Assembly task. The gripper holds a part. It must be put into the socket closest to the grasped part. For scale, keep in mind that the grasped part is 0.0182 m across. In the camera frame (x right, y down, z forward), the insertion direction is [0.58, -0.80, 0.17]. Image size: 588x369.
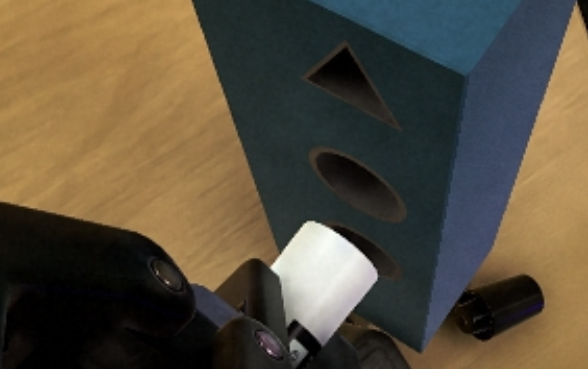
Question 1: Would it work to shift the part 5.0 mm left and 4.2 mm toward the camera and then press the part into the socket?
No. Tilt the part's tail end 3 degrees right and 2 degrees toward the camera, pivoting on its leading end. Then make that move, and guide it straight in.
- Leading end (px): x=342, y=249
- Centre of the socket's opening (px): x=356, y=185
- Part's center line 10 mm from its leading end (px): x=311, y=288
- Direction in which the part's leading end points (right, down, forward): [0.62, -0.77, 0.13]
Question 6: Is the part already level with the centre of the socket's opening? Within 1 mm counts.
No
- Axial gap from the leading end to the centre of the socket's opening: 11.2 mm
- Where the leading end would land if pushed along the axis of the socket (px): x=373, y=206
